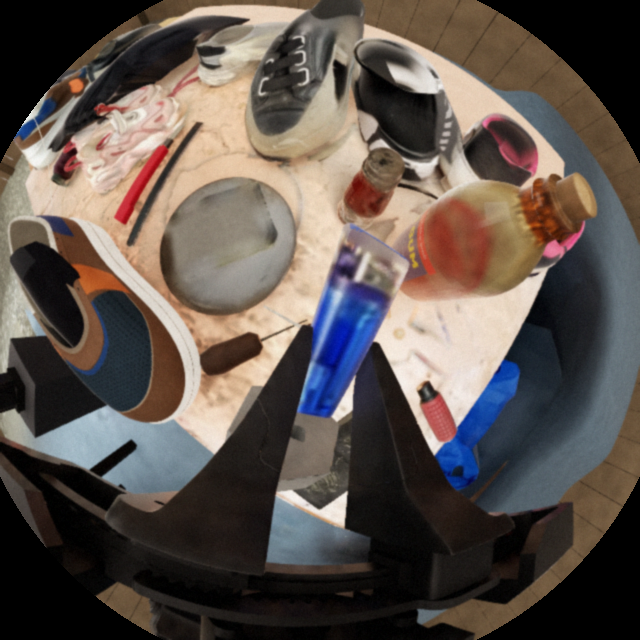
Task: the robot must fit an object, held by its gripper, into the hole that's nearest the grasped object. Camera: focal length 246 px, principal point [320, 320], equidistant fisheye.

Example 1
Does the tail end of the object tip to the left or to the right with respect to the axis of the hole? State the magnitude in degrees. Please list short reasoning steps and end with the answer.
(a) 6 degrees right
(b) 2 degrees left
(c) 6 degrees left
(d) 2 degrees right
Leading end at [308, 409]
50 mm back along its center line: [346, 322]
If it were straight, that would be at [361, 335]
The difference has a component of 13.3 px to the left
At about 2.7 px/mm, that's 13.3 / 2.7 = 4.9 mm
Its tail end leans asin(4.9 / 50) = 6° that way, so its leading end points to the right
Answer: c

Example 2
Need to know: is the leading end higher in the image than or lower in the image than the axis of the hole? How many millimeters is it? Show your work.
Leading end at [308, 409], hole at [288, 428]
Gap along the axis ≈ 33.8 mm
Pushed straight in, it lands at [287, 437]
Its miss has a component of 8.1 px toward the bottom of the picture
Scale that way ≈ 1.5 px/mm
Offset = 8.1 / 1.5 = 5.4 mm
Answer: lower, 5.4 mm

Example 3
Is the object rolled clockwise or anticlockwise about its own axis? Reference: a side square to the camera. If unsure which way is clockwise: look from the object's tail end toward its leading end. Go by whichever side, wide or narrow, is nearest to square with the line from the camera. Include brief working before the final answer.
Across its leading end, its midline runs from [286, 405] to [329, 413]
Square to the camera, that would run from [288, 400] to [329, 418]
So it's rolled about 16° anticlockwise
Answer: anticlockwise

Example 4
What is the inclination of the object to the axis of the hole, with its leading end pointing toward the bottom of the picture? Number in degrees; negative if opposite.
6

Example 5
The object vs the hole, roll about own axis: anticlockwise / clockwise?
anticlockwise

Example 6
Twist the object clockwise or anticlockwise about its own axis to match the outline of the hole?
clockwise

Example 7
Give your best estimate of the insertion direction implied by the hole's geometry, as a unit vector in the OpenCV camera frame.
[-0.38, 0.74, 0.56]

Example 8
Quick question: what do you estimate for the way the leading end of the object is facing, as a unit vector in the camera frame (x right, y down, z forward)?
[-0.29, 0.82, 0.49]

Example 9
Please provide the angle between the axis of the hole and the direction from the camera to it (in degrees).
31 degrees

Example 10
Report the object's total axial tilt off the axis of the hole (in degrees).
8 degrees
